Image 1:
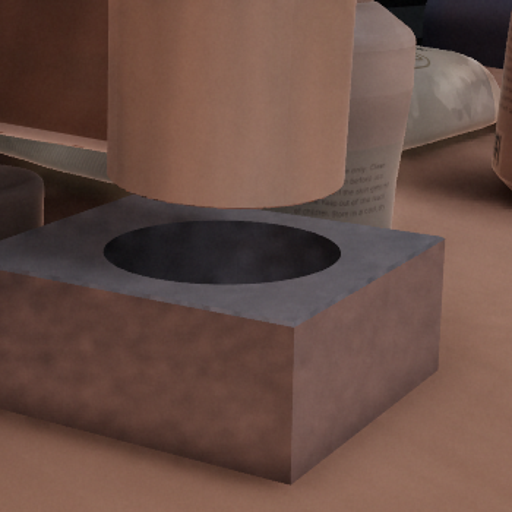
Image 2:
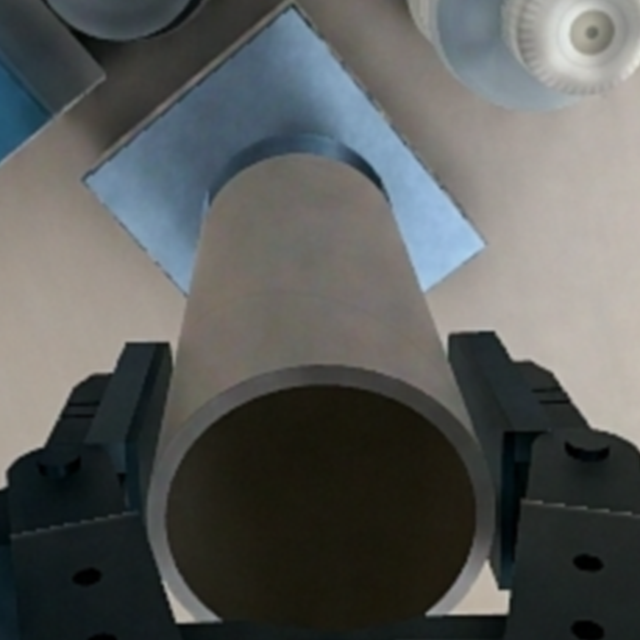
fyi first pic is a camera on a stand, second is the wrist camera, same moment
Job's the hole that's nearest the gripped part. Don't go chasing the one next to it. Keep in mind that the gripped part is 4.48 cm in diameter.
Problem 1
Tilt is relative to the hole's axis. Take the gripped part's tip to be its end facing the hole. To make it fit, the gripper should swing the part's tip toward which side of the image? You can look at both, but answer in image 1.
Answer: Right
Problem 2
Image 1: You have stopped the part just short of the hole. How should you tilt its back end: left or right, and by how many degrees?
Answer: Left, 2°
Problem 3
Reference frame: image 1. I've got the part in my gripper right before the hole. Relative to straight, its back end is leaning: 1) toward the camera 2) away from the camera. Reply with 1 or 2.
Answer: 1
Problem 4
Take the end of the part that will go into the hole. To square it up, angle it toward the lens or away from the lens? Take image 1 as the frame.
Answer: Toward the lens
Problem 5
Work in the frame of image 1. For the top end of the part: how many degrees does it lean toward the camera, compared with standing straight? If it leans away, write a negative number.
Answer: +3°
